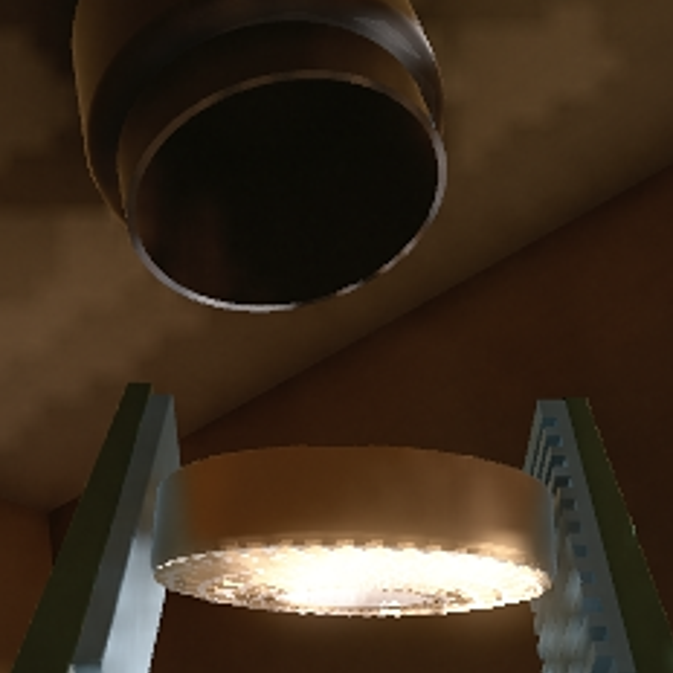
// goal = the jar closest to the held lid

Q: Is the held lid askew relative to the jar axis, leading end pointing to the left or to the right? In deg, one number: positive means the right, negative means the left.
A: 17

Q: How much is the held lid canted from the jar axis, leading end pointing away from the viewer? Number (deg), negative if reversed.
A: -11

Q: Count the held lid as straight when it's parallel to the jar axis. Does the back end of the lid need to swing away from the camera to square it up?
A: No

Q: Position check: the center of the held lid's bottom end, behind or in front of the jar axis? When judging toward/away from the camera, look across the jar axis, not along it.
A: behind

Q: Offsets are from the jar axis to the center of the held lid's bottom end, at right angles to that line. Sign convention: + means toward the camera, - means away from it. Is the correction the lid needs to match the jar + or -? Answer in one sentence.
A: The correction is +.
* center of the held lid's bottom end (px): (357, 501)
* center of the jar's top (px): (292, 207)
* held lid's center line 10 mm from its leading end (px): (355, 572)
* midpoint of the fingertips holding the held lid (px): (357, 453)
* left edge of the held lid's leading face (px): (165, 500)
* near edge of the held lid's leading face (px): (324, 443)
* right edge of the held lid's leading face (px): (551, 501)
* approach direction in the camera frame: [-0.27, -0.81, 0.52]
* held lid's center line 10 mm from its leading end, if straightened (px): (375, 565)
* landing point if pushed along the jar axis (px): (300, 298)
